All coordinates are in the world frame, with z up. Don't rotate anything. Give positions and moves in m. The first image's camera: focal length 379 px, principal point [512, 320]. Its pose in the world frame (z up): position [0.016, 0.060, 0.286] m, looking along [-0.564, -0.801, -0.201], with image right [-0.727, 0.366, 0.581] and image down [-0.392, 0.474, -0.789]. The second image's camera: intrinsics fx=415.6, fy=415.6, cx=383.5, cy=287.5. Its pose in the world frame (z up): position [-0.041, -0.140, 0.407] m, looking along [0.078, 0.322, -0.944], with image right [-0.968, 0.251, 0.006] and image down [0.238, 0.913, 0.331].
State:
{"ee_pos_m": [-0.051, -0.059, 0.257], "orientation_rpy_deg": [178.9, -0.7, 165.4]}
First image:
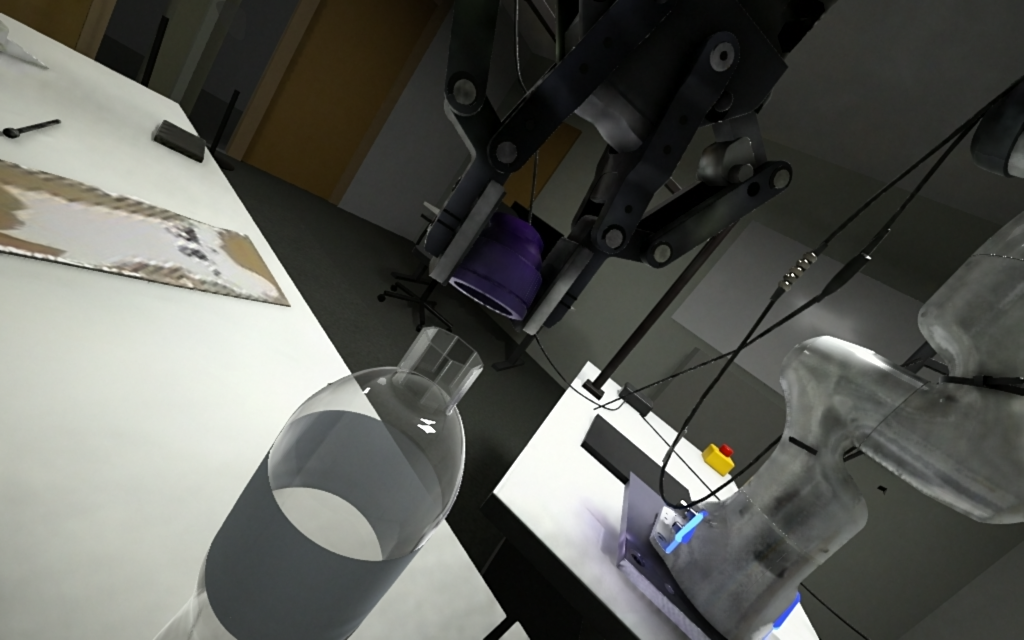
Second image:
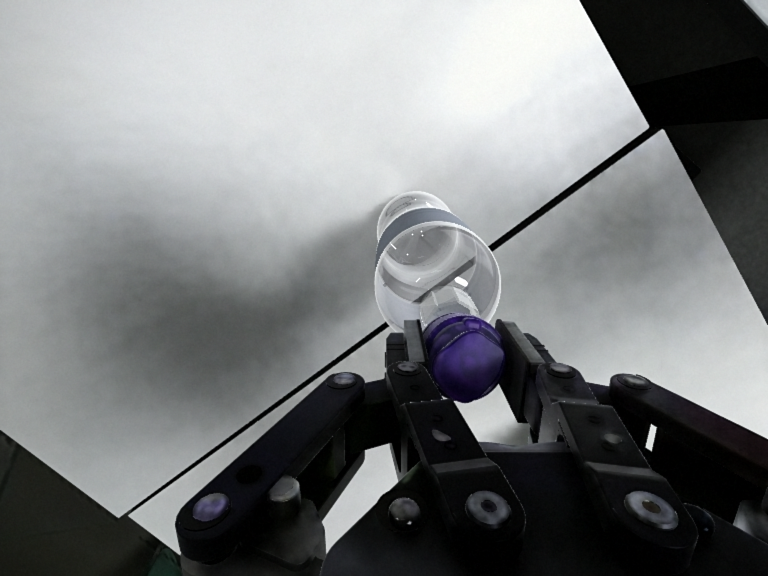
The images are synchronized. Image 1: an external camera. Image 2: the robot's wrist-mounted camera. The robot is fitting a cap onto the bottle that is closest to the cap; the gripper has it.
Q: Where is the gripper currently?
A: [-0.051, -0.059, 0.257]
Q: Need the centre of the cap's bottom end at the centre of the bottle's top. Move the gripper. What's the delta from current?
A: [-0.002, 0.000, -0.021]
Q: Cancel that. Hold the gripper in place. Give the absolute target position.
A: [-0.051, -0.059, 0.257]
